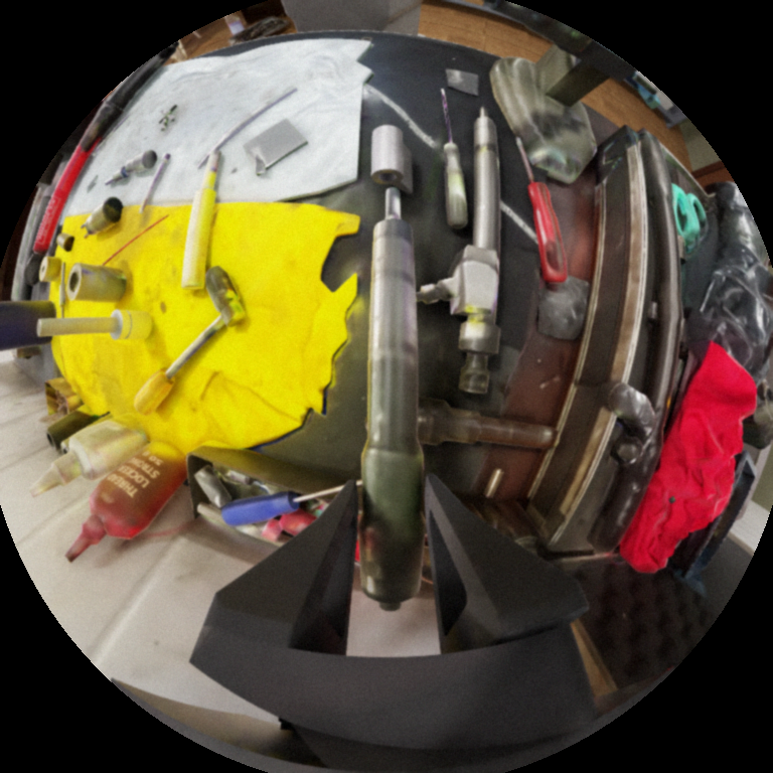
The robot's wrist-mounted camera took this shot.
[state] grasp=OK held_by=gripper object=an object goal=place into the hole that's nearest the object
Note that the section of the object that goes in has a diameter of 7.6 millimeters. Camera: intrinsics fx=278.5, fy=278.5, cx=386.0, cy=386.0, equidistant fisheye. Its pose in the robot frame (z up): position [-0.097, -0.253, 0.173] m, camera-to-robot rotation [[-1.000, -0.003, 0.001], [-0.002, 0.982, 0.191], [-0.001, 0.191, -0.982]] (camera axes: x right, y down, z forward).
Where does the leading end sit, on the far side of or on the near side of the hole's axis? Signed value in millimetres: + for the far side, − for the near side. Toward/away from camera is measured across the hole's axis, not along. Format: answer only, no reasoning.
-13
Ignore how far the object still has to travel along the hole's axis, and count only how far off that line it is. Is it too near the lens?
Yes
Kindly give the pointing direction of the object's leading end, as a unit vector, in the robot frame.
[0.00, -0.96, -0.27]
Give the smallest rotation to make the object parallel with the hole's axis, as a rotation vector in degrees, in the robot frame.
[-16, 0, 0]
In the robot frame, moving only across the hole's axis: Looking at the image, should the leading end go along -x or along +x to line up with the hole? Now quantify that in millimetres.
+x, 3 mm
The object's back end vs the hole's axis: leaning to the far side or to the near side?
Near side
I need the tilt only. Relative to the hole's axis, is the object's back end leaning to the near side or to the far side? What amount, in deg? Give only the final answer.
Near side, 15.7 deg
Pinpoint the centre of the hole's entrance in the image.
(387, 177)
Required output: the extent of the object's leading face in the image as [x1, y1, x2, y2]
[386, 186, 399, 195]
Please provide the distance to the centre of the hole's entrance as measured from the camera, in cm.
18.3 cm
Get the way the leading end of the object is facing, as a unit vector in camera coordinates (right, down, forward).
[0.00, -1.00, 0.08]
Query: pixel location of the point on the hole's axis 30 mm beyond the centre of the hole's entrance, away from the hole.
(387, 219)
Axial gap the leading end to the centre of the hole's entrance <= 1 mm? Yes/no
No
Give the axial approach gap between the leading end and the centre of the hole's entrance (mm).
18 mm
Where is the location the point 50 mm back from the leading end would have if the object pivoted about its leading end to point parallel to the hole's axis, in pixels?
(392, 276)
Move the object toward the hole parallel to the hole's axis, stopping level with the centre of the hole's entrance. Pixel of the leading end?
(392, 165)
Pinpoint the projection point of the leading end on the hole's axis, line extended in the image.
(387, 201)
